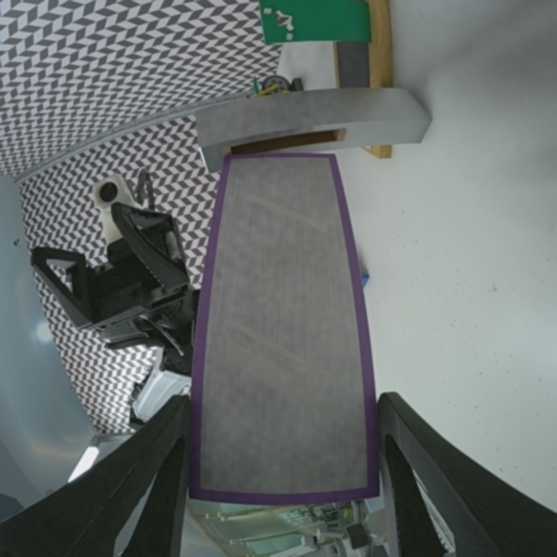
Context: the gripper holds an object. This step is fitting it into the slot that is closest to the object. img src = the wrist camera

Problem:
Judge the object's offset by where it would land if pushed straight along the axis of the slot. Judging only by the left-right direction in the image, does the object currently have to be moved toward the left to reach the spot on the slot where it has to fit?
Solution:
No

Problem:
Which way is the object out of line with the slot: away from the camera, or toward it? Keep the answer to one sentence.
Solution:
It is out of line away from the camera.

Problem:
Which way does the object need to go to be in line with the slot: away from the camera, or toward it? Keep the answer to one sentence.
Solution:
It needs to go toward the camera.

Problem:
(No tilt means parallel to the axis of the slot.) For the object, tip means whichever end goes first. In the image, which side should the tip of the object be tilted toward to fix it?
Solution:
Left

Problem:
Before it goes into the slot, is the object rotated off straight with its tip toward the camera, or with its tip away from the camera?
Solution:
It's rotated with its tip away from the camera.
